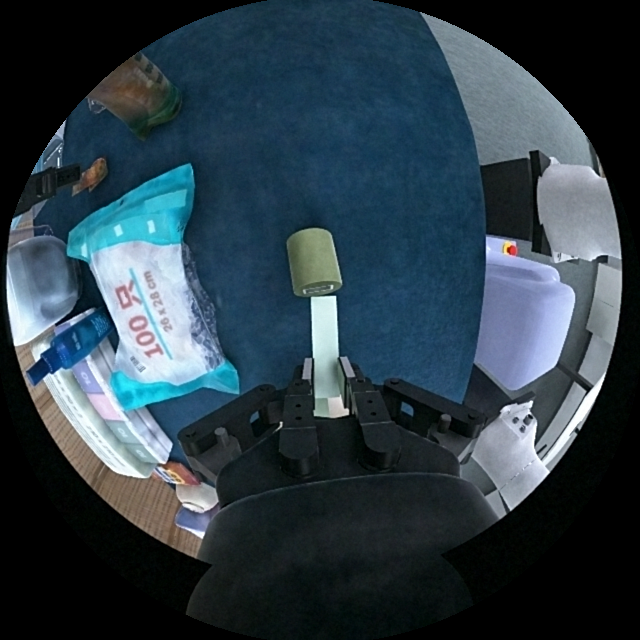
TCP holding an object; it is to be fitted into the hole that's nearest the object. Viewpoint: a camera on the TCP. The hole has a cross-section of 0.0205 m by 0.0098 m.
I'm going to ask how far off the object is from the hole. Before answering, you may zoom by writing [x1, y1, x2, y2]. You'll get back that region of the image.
[260, 240, 400, 380]
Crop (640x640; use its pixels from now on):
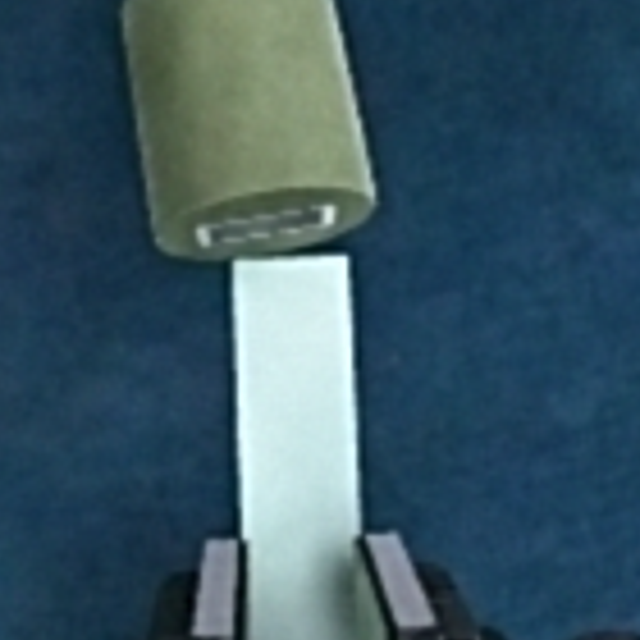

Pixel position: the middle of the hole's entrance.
(266, 225)

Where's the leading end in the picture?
(289, 264)

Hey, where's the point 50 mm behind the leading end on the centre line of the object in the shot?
(301, 562)

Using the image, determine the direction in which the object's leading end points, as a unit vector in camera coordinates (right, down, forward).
[-0.04, -0.99, 0.14]

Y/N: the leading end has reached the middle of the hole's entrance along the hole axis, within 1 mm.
No

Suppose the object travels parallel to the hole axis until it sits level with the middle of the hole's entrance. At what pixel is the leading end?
(280, 216)

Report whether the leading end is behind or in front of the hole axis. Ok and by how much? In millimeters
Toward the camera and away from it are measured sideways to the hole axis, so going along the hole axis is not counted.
Hard to tell from this view: probably between 12.0 mm in front and 1.0 mm behind. I'd look again from closer, or from another side.

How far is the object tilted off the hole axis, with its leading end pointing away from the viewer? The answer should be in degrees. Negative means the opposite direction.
0

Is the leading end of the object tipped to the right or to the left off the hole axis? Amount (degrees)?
Right, 8 deg

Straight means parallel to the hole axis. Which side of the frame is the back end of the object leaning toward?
Left
